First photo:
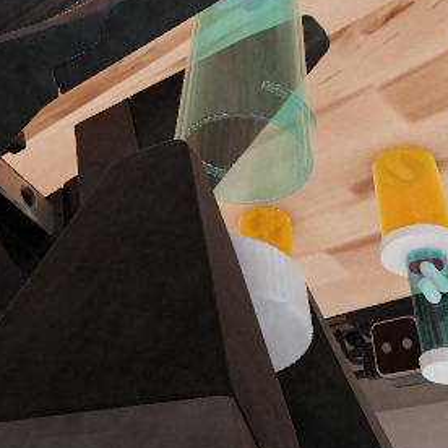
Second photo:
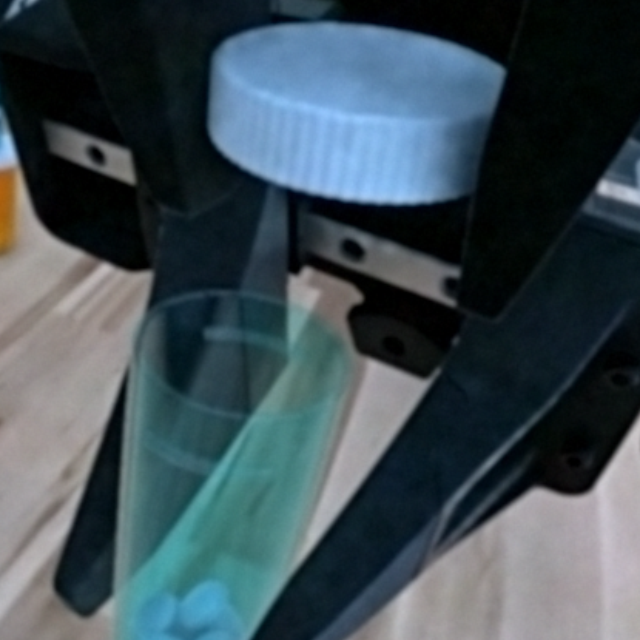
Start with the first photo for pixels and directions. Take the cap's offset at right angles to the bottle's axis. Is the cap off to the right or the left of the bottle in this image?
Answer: The left

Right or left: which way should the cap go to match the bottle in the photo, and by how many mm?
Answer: Right, 4.6 mm

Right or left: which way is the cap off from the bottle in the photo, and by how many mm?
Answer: Left, 4.6 mm

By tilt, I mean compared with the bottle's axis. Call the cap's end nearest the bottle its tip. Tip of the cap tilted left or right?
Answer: Left

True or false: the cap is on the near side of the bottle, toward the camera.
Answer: True

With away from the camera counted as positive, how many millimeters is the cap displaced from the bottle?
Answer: -4.8 mm
